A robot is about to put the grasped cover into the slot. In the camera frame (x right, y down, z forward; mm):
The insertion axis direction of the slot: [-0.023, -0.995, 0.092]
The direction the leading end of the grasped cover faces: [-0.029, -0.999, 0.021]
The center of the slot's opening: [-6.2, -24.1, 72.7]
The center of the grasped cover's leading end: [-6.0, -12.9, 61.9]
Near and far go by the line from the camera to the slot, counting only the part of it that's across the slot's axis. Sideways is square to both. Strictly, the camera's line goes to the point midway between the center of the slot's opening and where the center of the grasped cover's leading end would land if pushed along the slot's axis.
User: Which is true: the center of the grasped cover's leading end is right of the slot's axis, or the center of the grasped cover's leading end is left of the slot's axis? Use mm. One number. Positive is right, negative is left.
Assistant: -1
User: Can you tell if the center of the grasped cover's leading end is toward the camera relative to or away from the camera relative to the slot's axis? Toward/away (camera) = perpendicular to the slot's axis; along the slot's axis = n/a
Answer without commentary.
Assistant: Toward
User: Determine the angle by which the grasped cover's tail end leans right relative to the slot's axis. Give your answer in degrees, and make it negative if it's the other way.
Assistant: +0.7
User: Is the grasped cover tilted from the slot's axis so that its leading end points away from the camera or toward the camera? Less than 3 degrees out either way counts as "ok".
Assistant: Toward
